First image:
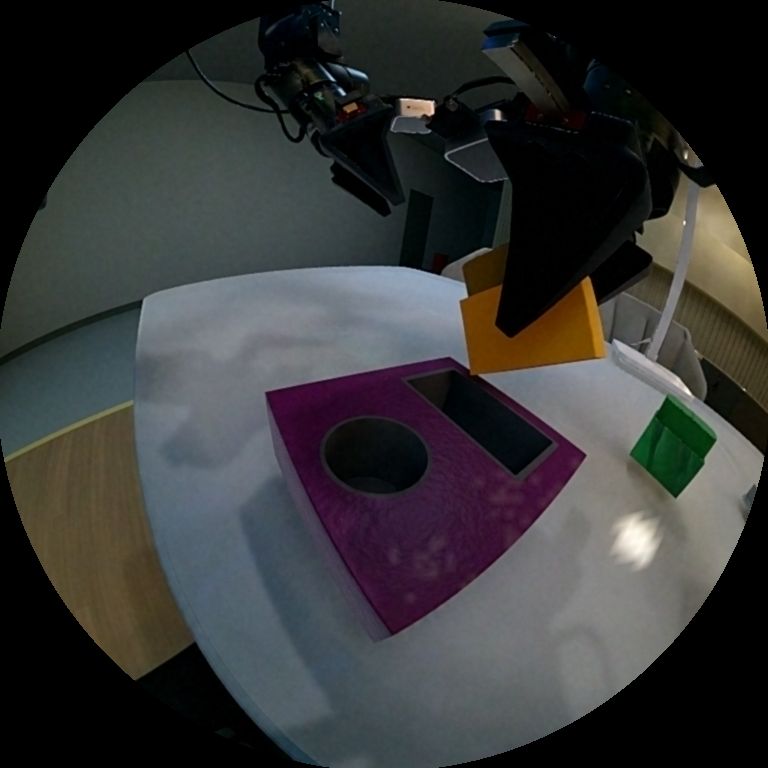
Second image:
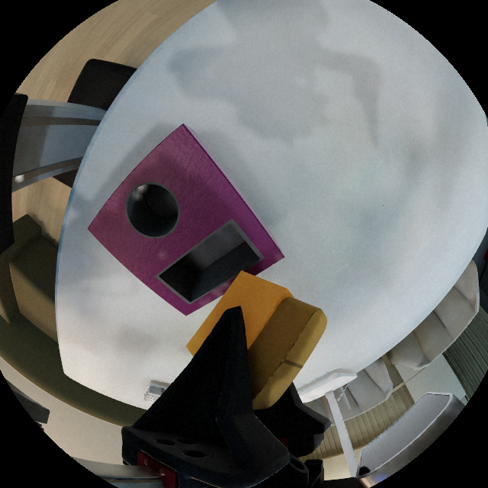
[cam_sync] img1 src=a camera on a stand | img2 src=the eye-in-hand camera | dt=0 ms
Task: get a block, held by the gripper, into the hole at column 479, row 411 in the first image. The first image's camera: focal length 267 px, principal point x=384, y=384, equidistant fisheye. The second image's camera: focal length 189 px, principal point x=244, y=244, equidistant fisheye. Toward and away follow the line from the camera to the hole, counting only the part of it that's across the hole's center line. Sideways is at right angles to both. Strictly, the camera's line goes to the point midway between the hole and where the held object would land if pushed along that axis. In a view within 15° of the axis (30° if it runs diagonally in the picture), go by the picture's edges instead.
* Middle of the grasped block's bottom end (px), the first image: x=539, y=366
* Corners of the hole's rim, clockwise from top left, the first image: x=405, y=380, x=454, y=369, x=553, y=442, x=515, y=475
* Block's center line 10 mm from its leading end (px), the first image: x=536, y=345
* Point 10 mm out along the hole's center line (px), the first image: x=487, y=391
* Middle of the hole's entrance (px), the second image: x=206, y=268
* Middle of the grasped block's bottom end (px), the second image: x=227, y=318
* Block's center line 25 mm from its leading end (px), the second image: x=251, y=336
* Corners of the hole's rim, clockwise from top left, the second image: x=158, y=276, x=230, y=222, x=260, y=259, x=190, y=302
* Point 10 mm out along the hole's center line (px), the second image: x=206, y=277
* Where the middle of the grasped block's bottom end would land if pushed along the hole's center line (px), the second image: x=226, y=297
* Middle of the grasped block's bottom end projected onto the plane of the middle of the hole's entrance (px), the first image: x=523, y=402

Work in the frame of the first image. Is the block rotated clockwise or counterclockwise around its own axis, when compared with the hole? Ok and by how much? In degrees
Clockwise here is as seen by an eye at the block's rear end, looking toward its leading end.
1° counterclockwise

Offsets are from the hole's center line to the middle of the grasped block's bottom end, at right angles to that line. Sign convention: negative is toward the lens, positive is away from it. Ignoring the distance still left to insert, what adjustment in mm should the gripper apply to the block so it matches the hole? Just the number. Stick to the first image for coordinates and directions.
-24.7

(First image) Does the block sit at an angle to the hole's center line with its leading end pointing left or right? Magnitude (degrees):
30° right

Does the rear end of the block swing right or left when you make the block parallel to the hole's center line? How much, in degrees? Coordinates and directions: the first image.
30° right

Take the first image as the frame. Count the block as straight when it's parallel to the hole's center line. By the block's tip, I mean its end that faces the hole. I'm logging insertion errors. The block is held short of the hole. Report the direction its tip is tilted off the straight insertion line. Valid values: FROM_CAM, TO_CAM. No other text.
TO_CAM

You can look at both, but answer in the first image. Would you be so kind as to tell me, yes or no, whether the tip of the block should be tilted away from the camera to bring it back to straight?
Yes

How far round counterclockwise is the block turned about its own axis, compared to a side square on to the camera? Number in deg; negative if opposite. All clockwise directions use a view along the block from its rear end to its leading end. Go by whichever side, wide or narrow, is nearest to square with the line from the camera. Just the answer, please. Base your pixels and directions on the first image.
-22

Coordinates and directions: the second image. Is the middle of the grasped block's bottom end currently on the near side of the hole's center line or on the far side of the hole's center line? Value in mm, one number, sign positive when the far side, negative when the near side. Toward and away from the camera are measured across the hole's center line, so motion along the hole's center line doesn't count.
27.0

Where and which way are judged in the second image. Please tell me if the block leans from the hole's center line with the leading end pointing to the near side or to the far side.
Far side
